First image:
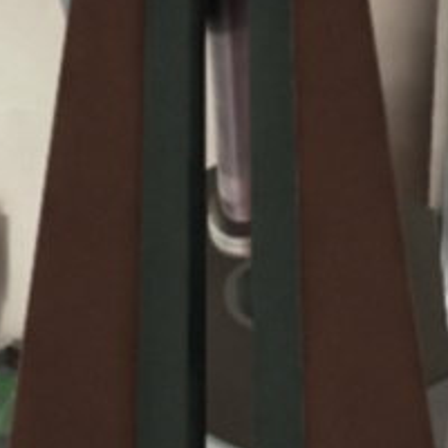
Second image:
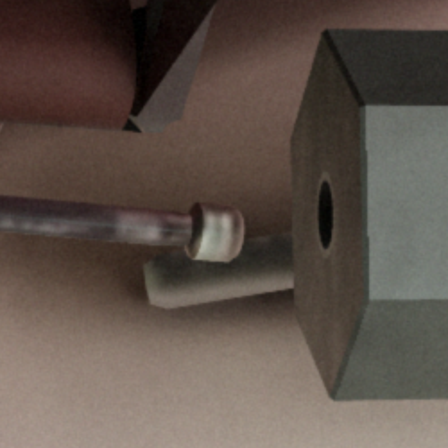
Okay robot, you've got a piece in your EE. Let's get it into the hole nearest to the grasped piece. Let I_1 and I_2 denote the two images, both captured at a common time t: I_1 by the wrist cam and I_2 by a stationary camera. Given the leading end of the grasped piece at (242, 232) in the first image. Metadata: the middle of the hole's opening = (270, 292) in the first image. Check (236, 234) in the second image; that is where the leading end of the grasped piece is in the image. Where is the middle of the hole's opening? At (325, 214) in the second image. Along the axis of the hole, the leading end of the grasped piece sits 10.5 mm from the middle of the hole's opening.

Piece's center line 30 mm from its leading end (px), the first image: (233, 69)
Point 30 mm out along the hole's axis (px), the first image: (265, 102)
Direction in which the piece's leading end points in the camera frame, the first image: [-0.01, 0.50, 0.86]
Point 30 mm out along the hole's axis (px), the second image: (59, 215)
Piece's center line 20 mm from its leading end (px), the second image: (63, 218)
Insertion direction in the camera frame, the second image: [0.97, -0.02, 0.26]
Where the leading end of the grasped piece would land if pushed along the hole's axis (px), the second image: (328, 233)
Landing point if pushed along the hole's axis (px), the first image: (245, 293)
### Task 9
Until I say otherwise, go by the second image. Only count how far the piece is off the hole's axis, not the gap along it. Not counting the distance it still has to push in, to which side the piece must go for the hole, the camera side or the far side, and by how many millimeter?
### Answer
To the far side, 1.5 mm.
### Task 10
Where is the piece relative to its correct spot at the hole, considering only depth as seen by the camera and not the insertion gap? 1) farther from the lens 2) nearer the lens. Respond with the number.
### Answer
2
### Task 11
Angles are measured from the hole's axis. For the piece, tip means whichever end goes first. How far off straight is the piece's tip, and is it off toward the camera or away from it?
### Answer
8°, away from the camera
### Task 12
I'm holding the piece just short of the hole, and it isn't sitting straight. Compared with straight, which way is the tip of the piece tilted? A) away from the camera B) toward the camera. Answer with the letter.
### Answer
A
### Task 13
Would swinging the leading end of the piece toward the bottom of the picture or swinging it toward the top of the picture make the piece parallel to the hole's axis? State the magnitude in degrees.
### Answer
Up, 5°
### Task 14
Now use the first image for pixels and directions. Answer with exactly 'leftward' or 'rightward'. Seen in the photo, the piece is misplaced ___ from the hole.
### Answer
leftward
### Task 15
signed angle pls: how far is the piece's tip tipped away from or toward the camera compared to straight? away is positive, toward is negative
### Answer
+9°
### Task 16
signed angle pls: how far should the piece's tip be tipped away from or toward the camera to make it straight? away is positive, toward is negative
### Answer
-9°
